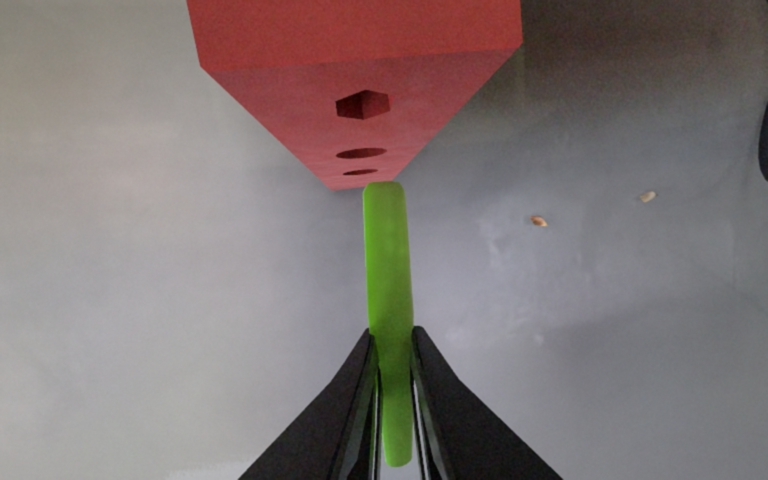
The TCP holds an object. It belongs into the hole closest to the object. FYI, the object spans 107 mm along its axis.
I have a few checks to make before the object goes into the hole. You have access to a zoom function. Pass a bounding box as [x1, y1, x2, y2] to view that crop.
[140, 50, 460, 370]
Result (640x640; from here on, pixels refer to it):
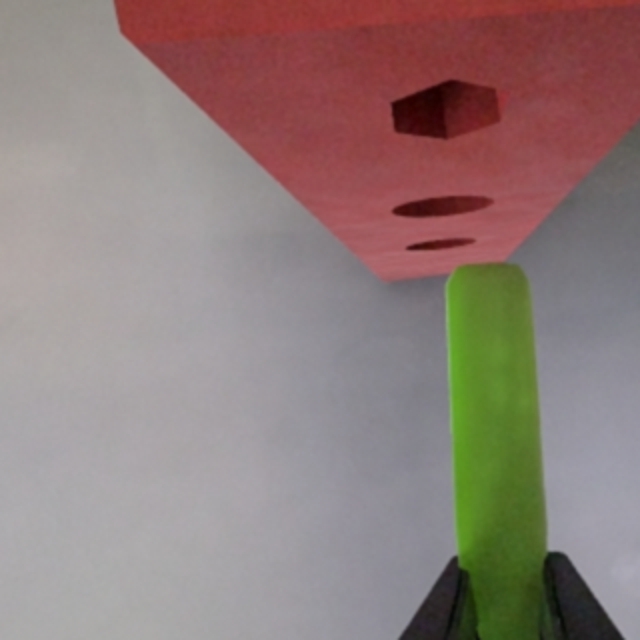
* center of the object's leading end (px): (487, 266)
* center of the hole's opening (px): (443, 207)
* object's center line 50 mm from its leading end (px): (502, 533)
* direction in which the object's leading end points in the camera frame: [-0.06, -1.00, -0.06]
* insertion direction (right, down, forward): [-0.14, -0.98, -0.12]
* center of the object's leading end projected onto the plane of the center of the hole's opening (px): (476, 188)
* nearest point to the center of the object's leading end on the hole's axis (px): (453, 277)
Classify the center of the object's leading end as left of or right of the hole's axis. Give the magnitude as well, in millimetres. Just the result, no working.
right, 6.7 mm
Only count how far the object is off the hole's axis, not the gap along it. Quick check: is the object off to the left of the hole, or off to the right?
It's off to the right.
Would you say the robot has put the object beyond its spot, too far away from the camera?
No
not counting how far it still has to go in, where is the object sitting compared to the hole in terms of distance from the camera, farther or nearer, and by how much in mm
nearer, 9.6 mm
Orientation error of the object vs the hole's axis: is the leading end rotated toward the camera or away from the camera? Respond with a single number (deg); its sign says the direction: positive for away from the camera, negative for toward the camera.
3
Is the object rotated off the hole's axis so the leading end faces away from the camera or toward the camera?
away
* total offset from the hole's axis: 11.7 mm
